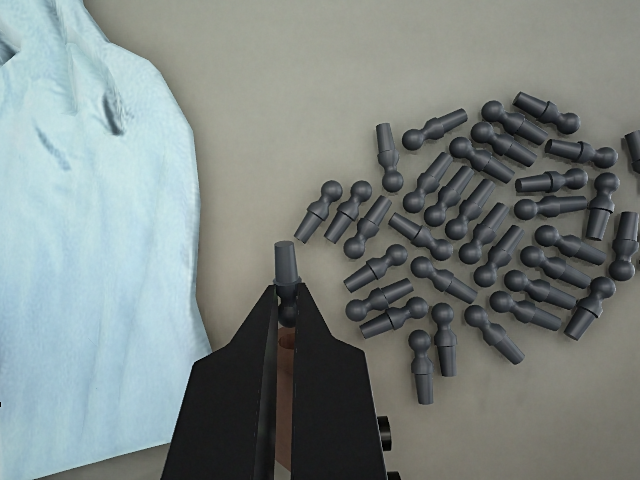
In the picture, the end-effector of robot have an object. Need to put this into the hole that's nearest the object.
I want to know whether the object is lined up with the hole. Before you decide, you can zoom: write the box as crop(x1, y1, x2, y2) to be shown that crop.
crop(200, 210, 350, 360)
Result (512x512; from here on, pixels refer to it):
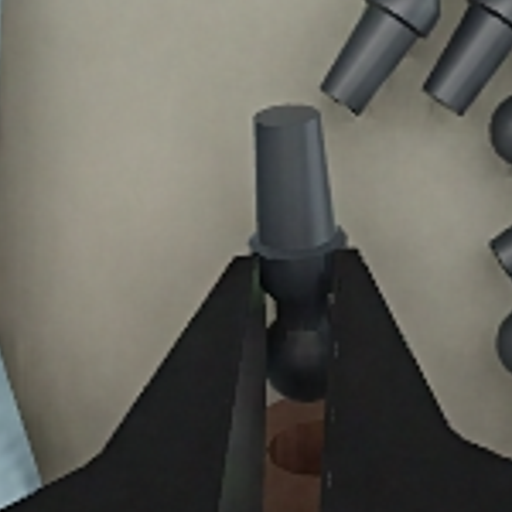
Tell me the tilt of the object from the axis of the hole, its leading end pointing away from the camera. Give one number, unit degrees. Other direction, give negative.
1
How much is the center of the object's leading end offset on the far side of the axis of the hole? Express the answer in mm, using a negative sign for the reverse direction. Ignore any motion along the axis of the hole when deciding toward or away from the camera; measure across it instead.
-0.4
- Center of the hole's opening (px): (320, 447)
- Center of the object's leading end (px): (310, 397)
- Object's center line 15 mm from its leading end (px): (295, 217)
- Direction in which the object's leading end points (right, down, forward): [0.05, 0.94, 0.33]
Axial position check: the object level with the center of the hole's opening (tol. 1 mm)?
No
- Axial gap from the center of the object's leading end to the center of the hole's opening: 4.6 mm
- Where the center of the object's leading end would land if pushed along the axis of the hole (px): (313, 450)
